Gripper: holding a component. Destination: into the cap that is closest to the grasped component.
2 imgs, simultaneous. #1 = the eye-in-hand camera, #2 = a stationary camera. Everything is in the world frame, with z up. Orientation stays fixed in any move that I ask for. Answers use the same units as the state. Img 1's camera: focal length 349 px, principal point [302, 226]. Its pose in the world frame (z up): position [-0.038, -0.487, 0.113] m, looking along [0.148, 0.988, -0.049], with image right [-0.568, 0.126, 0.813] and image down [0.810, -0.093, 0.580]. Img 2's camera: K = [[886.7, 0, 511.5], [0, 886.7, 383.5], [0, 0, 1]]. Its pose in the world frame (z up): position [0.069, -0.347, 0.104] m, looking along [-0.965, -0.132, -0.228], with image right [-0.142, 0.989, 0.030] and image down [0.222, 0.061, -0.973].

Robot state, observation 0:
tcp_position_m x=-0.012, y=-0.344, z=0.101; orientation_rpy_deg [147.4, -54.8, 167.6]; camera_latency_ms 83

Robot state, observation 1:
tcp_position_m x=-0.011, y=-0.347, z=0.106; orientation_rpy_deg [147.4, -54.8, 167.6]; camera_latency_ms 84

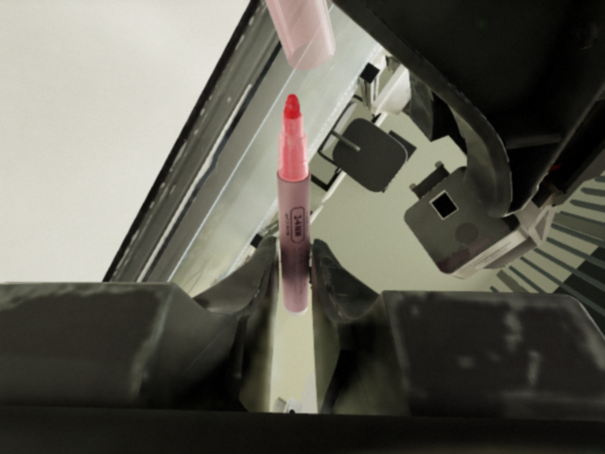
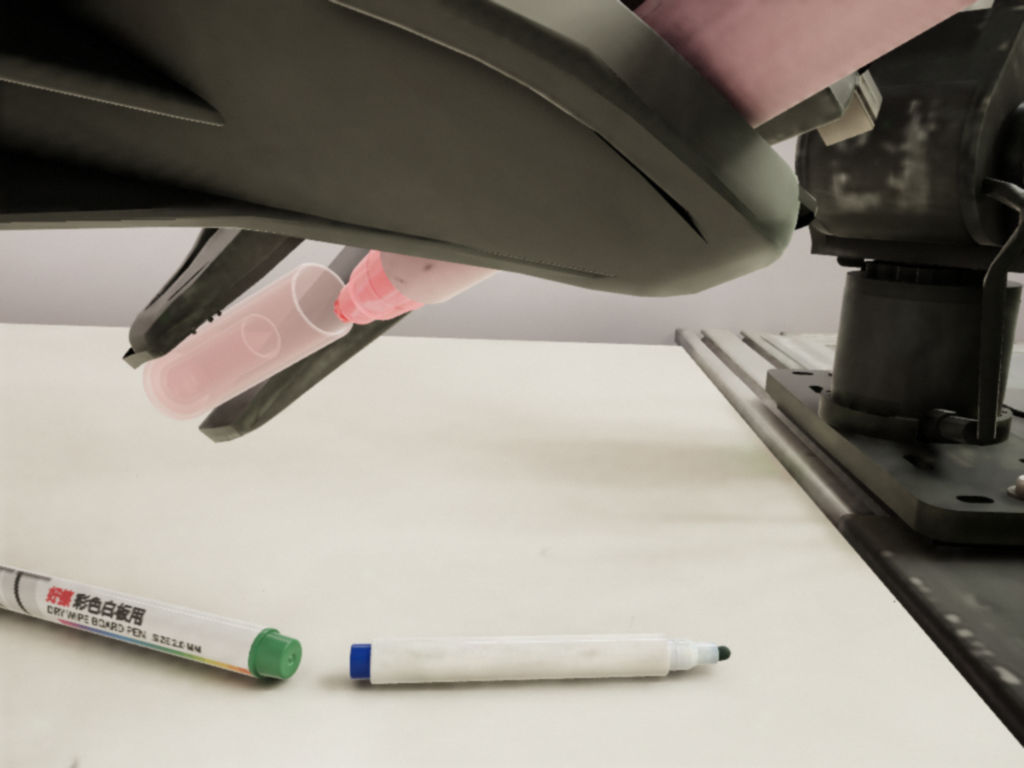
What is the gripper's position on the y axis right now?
-0.347

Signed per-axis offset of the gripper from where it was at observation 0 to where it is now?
x=0.001, y=-0.003, z=0.005

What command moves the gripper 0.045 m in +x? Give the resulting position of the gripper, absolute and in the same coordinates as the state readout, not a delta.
x=0.034, y=-0.347, z=0.106
